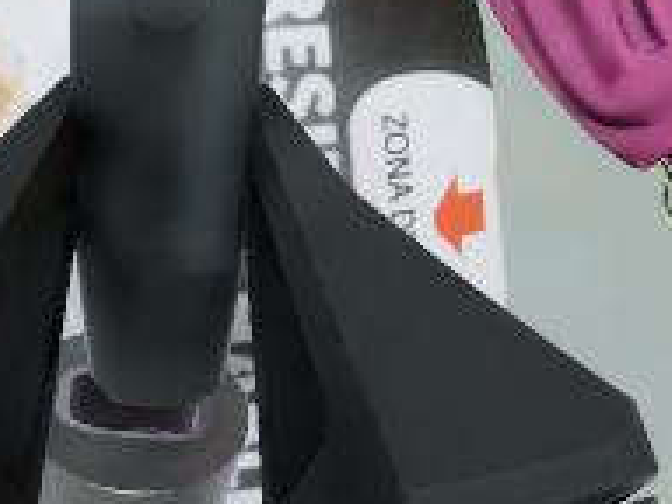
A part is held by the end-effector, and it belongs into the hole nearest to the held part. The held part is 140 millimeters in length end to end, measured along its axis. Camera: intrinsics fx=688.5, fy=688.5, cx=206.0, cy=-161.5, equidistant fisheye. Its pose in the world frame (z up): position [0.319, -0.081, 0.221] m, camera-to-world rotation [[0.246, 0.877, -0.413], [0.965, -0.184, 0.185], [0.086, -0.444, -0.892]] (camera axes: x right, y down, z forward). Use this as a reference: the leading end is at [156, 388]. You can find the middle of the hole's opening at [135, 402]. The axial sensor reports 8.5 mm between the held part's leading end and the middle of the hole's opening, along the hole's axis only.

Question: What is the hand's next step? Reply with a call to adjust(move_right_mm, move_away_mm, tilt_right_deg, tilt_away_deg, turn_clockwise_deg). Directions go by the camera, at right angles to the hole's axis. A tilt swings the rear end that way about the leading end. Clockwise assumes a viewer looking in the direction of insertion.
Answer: adjust(-3.8, 2.0, 5, 0, 0)
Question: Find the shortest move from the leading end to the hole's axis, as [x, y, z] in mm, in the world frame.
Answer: [-2.4, -3.0, -1.9]
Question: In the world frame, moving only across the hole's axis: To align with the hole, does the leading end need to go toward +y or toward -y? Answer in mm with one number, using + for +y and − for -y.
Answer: -3
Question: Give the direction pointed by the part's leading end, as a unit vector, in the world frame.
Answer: [0.82, -0.22, -0.53]
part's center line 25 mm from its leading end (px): [159, 303]
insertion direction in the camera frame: [-0.13, 0.99, 0.10]
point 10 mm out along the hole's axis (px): [139, 374]
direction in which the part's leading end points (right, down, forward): [-0.05, 0.99, 0.09]
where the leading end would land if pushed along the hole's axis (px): [152, 412]
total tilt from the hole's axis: 5 deg
